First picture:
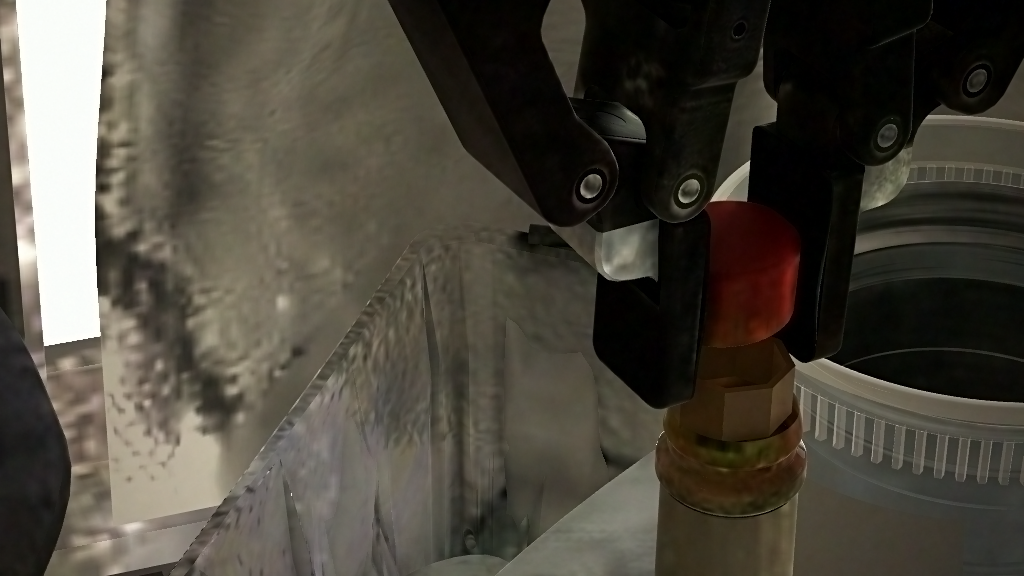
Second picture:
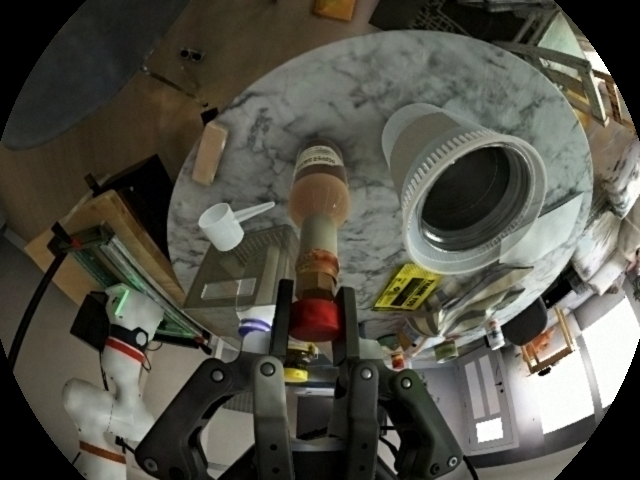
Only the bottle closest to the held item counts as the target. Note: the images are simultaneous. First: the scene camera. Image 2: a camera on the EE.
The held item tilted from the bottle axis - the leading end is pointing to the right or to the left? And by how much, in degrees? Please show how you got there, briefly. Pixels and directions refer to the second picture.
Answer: Leading end at (313, 310)
10 mm back along its center line: (312, 328)
If it were straight, that would be at (312, 328)
The difference has a component of 0.3 px to the left
At about 2.11 px/mm, that's 0.3 / 2.11 = 0.1 mm
Its back end leans asin(0.1 / 10) = 1° that way, so its leading end points to the right
Answer: 1° right

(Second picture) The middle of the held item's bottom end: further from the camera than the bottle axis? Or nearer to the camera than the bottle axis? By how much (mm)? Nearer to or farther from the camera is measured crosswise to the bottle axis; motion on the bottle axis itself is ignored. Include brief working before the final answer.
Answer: The second picture: leading end at (313, 310), bottle at (314, 297)
The first picture: leading end at (722, 305), bottle at (732, 358)
Let g be the gap along the axis, d the offset away from the second picture's camera, and s the offset to the right in the second picture
s ≈ -0.4 mm
In the second picture it looks 6.7 mm out along the axis: 0.86 g + 0.51 d = 6.7
In the first picture it looks 8.7 mm out along the axis: 0.84 g - 0.37 d + 0.4 s = 8.7
Solving: g = 9.4 mm, d = -2.7 mm
Answer: 2.7 mm nearer

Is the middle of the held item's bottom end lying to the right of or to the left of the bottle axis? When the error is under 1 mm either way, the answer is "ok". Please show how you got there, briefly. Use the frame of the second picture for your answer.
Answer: Leading end at (313, 310), bottle at (314, 297)
Gap along the axis ≈ 9.4 mm
Pushed straight on, it lands at (314, 294)
Its miss has a component of 0.8 px to the left
Scale that way ≈ 1.91 px/mm
Offset = 0.8 / 1.91 = 0.4 mm
Answer: ok
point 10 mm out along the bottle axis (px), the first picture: (735, 308)
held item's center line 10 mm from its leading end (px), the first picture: (724, 254)
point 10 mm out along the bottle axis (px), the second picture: (314, 314)
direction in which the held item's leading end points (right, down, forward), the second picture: [0.03, -0.70, 0.71]
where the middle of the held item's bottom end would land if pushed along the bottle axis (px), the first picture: (718, 353)

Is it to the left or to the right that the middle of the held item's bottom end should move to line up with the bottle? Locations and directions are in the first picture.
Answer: right

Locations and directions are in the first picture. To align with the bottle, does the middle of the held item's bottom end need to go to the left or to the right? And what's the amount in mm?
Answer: 2.3 mm right
